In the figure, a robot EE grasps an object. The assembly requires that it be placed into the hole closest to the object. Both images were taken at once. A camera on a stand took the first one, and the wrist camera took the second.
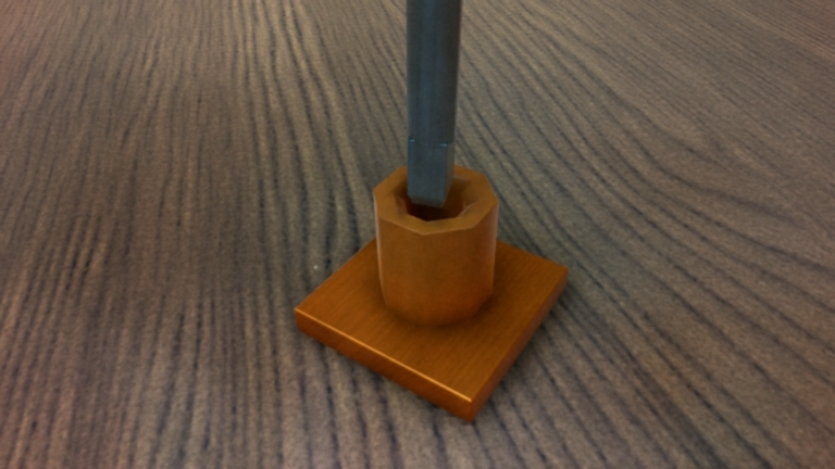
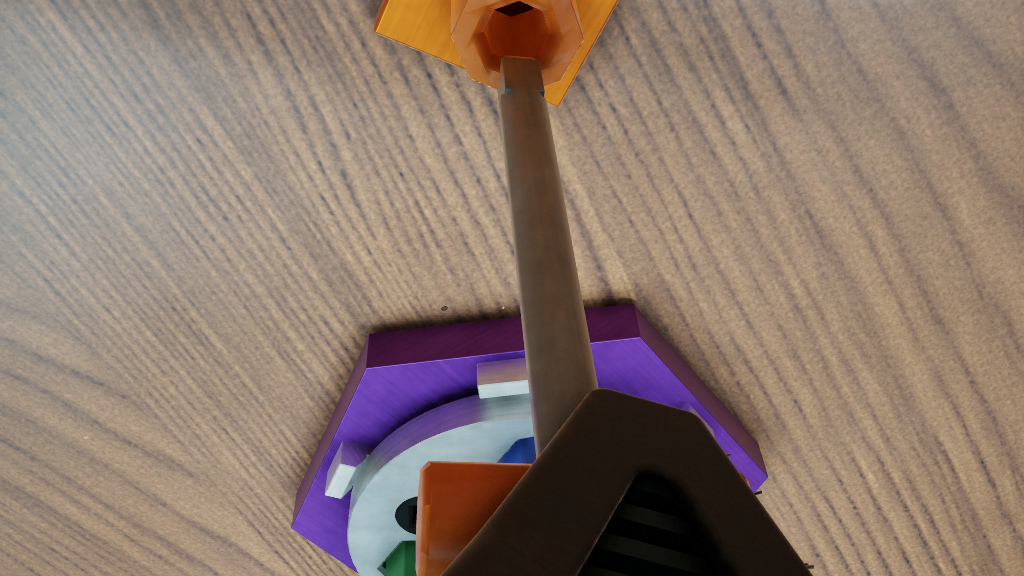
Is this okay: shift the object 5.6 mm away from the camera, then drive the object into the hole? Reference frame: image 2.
No. That move goes the wrong way. Move the object 5.6 mm towards the camera. Then push it straight in.
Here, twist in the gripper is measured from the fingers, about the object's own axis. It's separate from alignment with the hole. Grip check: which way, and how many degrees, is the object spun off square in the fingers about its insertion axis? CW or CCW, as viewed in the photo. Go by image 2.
CCW 9°
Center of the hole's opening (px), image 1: (434, 194)
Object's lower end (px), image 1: (430, 198)
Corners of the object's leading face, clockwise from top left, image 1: (418, 186), (450, 191), (442, 210), (410, 205)
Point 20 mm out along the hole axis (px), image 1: (434, 113)
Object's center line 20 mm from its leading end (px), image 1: (432, 113)
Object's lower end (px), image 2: (517, 69)
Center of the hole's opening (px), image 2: (517, 37)
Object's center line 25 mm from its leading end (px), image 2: (526, 130)
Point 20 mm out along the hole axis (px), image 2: (522, 83)
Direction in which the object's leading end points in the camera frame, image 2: [-0.06, -0.64, 0.77]
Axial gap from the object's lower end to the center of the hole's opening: 3.2 mm
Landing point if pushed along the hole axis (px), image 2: (516, 62)
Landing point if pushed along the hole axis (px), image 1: (430, 210)
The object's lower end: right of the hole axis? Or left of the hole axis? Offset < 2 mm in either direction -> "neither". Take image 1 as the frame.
neither
